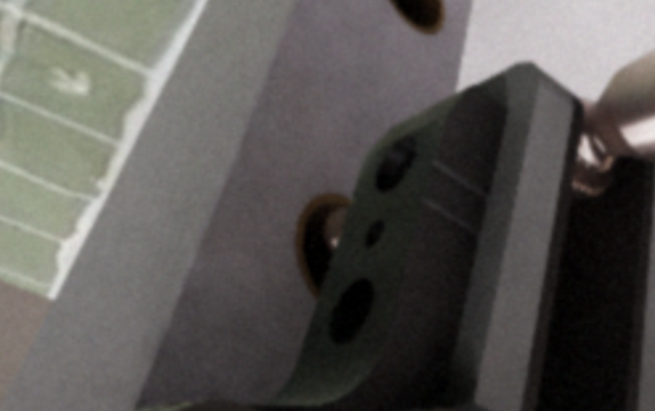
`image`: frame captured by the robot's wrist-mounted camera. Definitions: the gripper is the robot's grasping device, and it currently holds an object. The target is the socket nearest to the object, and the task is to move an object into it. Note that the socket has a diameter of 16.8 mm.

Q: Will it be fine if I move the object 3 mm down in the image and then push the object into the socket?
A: No. Swing the object's tail end 12 deg away from the camera, pivoting on its leading end. Then make that move, and slide it straight in.

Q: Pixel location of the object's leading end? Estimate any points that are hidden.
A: (345, 236)

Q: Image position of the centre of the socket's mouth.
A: (344, 255)

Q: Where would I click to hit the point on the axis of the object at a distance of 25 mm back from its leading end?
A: (451, 193)

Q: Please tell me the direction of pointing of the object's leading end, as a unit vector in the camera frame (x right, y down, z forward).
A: [-0.60, 0.33, 0.73]

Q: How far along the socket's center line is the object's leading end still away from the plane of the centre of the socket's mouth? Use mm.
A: 2 mm

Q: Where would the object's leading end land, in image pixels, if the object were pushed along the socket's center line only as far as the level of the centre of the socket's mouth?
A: (337, 239)

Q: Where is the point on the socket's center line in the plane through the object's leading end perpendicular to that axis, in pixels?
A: (352, 252)
